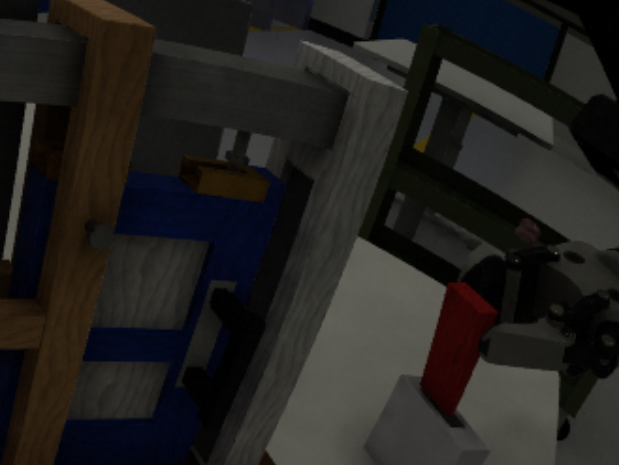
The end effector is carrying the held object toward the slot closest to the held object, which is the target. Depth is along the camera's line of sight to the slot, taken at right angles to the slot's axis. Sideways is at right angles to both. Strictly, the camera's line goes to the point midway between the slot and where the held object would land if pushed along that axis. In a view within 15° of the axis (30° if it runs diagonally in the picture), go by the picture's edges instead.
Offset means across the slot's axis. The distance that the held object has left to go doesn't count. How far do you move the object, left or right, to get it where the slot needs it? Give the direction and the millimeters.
5.2 mm right

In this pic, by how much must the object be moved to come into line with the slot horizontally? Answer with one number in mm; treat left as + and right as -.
-5.2 mm

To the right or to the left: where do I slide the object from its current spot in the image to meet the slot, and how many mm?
To the right, 5.2 mm

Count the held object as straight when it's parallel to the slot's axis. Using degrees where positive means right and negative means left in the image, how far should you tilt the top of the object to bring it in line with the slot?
6.5°

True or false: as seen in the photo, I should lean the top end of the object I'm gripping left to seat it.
False
